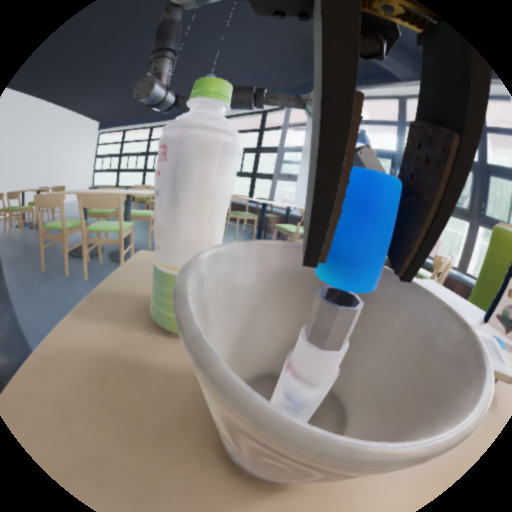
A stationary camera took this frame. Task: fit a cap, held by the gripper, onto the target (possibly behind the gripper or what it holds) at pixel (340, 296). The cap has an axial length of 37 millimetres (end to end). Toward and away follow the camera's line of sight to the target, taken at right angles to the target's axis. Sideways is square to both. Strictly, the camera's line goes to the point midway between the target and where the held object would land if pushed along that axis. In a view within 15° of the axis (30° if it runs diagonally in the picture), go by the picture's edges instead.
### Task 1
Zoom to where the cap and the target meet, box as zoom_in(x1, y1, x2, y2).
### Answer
zoom_in(200, 140, 410, 350)
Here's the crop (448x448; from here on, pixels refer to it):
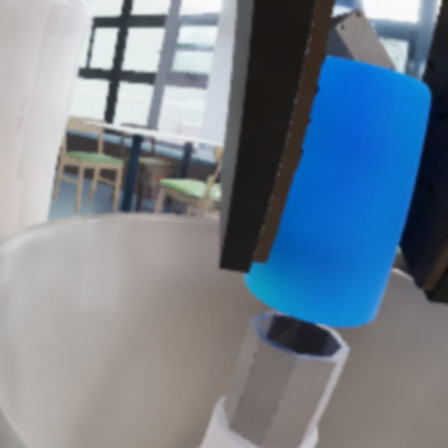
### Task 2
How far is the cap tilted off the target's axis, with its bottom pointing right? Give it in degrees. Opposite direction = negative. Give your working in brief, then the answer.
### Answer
Bottom at (311, 292)
30 mm back along its center line: (351, 115)
If it were straight, that would be at (354, 117)
The difference has a component of 3.4 px left
At about 6.2 px/mm, that's 3.4 / 6.2 = 0.5 mm
Its tail end leans asin(0.5 / 30) = 1° that way, so its bottom points right
Answer: 1
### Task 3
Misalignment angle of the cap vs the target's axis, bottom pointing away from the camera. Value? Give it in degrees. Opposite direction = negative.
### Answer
4
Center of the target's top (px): (300, 334)
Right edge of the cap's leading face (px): (376, 312)
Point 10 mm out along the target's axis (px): (317, 282)
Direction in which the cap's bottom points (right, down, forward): [-0.11, 0.93, 0.35]
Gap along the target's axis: 7.9 mm
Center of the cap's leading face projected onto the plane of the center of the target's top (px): (297, 333)
